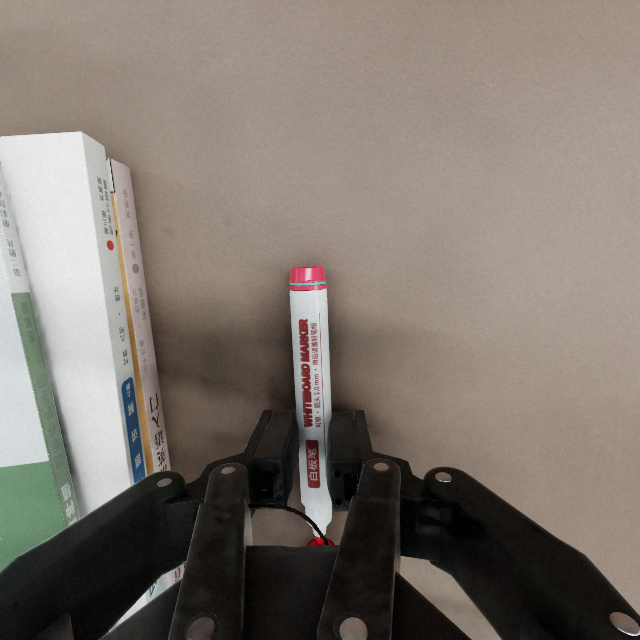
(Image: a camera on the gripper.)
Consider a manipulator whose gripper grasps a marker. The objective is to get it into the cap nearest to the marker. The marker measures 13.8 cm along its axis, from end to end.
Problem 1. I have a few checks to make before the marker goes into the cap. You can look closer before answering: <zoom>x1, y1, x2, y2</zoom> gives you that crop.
<zoom>270, 470, 380, 580</zoom>
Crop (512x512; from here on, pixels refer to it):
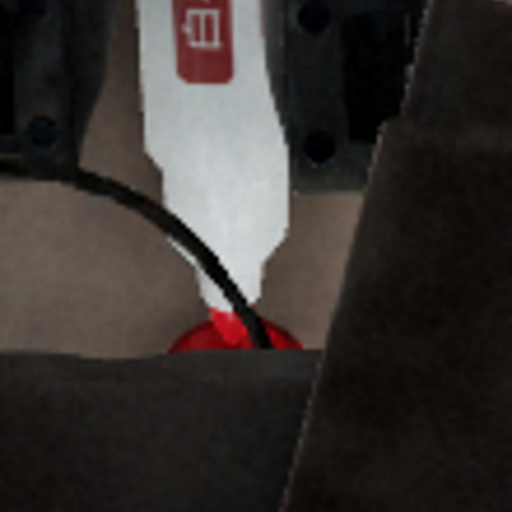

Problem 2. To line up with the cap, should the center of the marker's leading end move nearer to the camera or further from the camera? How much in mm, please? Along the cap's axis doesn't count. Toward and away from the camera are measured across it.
1.6 mm nearer
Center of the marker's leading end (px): (233, 338)
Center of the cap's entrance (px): (234, 370)
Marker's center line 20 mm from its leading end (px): (225, 172)
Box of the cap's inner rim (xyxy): [170, 322, 298, 420]
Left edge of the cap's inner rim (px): (170, 374)
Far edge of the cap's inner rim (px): (232, 322)
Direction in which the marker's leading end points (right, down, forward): [0.04, 0.98, 0.17]
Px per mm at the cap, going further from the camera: 7.1
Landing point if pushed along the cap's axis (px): (234, 358)
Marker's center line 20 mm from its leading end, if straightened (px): (224, 170)
